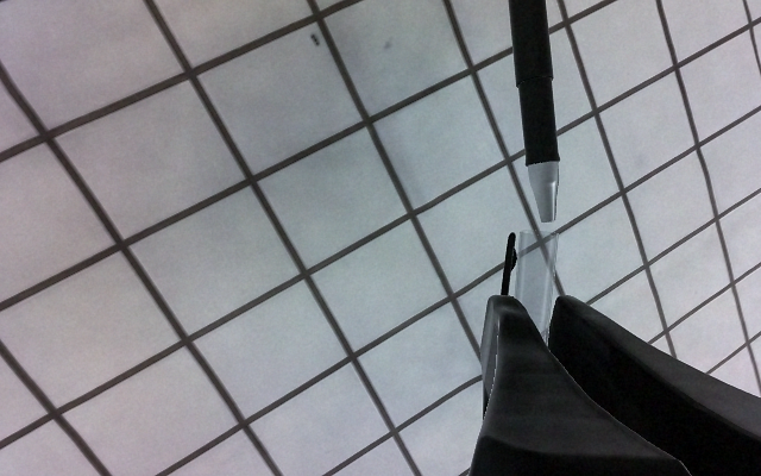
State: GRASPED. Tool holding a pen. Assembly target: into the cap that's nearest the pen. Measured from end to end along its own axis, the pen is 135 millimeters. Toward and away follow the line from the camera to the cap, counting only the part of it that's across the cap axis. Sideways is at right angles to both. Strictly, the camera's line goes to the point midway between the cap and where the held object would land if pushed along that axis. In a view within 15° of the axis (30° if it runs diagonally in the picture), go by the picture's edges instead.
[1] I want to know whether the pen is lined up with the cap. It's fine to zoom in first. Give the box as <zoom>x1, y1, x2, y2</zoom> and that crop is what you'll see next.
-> <zoom>470, 130, 630, 290</zoom>
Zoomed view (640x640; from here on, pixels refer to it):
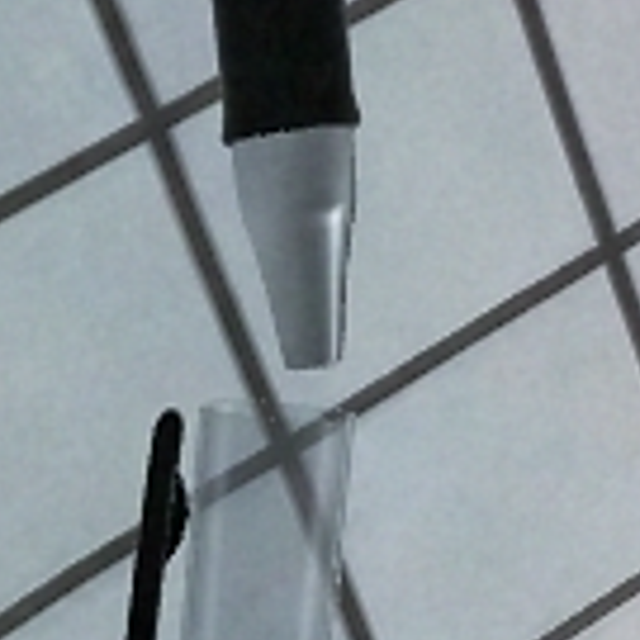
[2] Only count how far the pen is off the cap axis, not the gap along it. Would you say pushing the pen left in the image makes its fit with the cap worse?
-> No
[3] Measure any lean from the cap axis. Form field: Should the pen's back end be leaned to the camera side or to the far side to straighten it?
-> The back end should be leaned 5.1° to the camera side.
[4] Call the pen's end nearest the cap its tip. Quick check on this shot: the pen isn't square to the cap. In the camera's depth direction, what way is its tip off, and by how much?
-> Toward the camera, 5.1°
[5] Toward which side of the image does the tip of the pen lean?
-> Right
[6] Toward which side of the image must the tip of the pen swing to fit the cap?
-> Left
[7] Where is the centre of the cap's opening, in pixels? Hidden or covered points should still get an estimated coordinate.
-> (276, 409)
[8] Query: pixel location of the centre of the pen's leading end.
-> (313, 368)
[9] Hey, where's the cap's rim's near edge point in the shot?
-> (274, 417)
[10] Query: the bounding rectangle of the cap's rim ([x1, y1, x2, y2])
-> [204, 400, 350, 419]
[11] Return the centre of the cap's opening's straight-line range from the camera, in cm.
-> 11.9 cm
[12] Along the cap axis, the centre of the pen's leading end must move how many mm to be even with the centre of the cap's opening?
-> 3 mm
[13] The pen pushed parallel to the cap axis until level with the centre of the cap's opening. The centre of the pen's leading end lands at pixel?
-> (309, 411)
